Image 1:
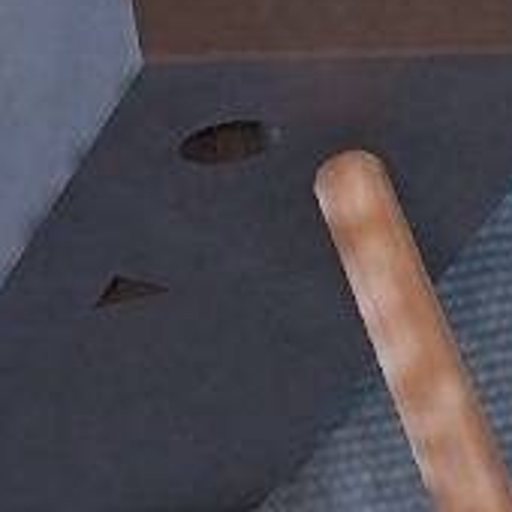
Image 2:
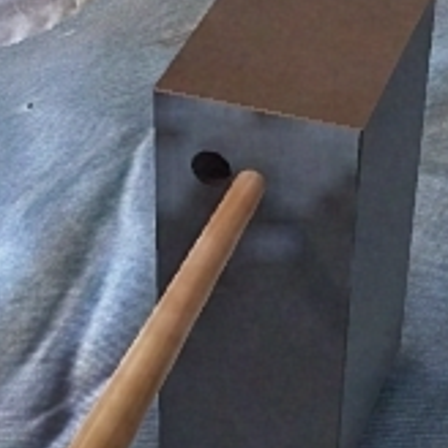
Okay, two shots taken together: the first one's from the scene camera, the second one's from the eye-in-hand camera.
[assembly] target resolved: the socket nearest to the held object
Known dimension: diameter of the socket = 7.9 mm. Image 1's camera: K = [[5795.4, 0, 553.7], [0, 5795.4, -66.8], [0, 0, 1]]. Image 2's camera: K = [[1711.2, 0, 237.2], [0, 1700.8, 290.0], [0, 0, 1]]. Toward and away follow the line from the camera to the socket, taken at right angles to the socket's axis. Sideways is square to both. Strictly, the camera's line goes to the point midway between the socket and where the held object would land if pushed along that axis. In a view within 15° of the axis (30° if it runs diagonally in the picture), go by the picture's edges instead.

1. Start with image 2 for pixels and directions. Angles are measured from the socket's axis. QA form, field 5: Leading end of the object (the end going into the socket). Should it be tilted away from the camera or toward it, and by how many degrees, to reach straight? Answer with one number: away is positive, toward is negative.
-12°
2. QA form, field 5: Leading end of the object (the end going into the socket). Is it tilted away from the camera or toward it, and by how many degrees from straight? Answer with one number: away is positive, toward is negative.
12°
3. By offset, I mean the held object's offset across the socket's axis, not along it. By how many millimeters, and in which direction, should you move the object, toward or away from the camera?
4 mm away from the camera
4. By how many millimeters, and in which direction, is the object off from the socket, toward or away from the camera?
4 mm toward the camera
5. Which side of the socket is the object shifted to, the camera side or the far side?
The camera side, 4 mm.
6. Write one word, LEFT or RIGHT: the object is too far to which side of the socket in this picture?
RIGHT
